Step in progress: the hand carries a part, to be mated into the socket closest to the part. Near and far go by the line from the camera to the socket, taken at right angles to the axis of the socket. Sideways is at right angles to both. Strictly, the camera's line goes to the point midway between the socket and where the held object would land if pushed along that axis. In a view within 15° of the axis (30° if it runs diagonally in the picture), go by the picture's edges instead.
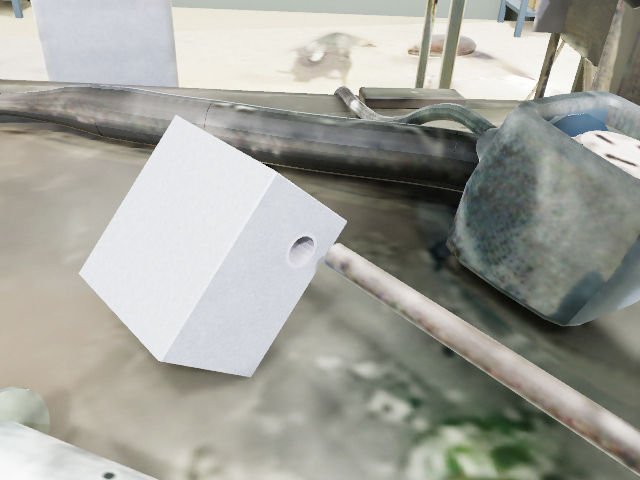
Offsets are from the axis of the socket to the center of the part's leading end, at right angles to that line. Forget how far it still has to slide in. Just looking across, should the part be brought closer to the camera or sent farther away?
closer
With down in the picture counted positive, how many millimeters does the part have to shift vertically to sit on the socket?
4 mm
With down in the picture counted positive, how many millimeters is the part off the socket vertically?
-4 mm
